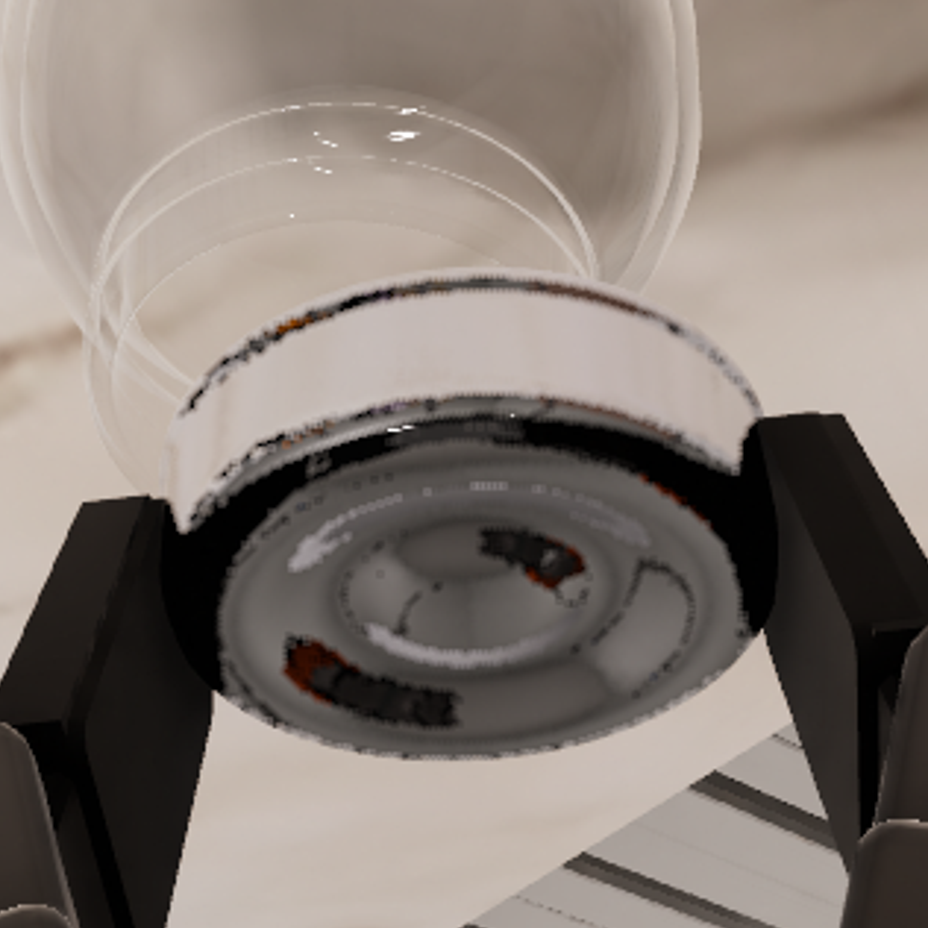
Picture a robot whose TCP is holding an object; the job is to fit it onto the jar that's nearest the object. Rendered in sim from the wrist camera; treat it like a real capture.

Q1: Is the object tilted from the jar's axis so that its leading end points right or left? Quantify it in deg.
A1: 1 deg left
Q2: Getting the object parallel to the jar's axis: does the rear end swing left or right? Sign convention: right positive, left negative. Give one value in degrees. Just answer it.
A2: -1
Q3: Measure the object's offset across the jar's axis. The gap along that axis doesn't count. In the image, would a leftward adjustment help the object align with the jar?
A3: Yes
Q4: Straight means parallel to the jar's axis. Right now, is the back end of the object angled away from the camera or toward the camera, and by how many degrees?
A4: Away from the camera, 4 degrees
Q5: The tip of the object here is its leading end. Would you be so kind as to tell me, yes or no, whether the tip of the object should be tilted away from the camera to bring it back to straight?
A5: Yes
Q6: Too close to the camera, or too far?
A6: Too close.
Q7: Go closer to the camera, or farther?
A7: Farther.
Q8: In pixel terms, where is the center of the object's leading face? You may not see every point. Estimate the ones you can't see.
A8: (463, 483)
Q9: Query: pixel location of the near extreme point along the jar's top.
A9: (335, 202)
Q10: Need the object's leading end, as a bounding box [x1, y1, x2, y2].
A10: [160, 262, 765, 646]
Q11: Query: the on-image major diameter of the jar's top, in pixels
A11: 514
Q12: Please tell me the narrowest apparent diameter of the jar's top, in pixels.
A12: 364
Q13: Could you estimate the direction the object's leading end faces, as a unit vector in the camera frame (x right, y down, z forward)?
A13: [-0.04, -0.79, 0.61]
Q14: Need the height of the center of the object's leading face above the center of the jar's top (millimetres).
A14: 9.7
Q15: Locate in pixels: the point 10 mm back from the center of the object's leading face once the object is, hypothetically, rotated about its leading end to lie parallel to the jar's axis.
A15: (467, 571)
